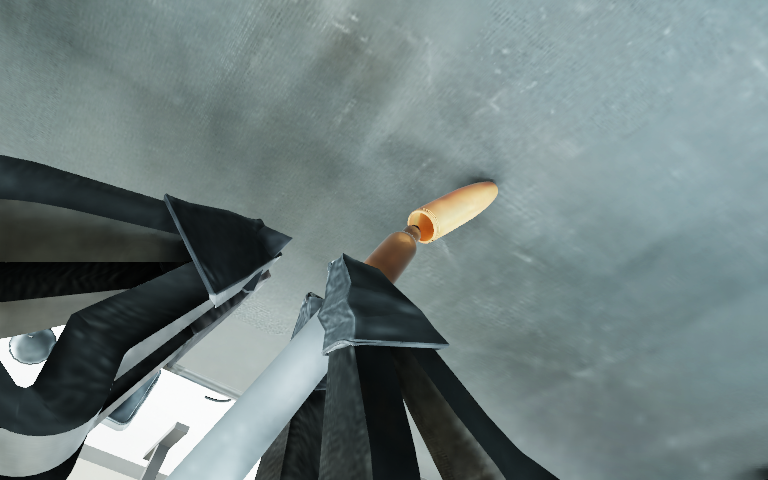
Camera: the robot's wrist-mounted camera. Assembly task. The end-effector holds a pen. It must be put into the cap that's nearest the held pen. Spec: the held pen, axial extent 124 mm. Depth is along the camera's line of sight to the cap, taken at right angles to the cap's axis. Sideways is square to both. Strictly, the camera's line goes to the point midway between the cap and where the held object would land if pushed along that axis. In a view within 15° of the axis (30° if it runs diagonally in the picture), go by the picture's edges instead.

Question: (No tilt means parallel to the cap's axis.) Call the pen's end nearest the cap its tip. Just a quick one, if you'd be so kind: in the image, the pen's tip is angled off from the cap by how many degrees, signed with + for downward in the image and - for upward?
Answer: -12.8°
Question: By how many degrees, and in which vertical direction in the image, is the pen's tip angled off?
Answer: 12.8° up
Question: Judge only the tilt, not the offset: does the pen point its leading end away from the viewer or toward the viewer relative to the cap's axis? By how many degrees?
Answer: away, 8.5°
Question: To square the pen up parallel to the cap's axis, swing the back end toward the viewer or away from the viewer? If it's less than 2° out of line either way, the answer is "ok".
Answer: away
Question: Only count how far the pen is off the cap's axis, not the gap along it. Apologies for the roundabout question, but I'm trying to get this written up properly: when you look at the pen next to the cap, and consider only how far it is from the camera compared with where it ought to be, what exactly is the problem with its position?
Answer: It's too close to the camera
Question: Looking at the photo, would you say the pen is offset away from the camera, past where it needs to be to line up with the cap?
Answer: No
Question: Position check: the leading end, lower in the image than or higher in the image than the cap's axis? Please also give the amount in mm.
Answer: higher, 0.6 mm
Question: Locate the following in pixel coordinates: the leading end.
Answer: (417, 227)
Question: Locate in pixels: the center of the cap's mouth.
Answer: (421, 227)
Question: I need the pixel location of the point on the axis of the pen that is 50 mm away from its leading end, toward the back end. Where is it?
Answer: (347, 310)
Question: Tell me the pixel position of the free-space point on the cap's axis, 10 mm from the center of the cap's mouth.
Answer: (404, 236)
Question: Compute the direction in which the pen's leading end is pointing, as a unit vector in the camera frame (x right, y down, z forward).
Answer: [0.43, -0.47, 0.77]
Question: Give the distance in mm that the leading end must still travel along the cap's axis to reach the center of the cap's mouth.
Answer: 7.9 mm
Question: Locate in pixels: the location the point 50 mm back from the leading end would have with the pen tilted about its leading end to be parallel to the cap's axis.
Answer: (310, 284)
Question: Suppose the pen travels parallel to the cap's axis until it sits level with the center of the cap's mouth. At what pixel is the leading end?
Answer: (430, 220)
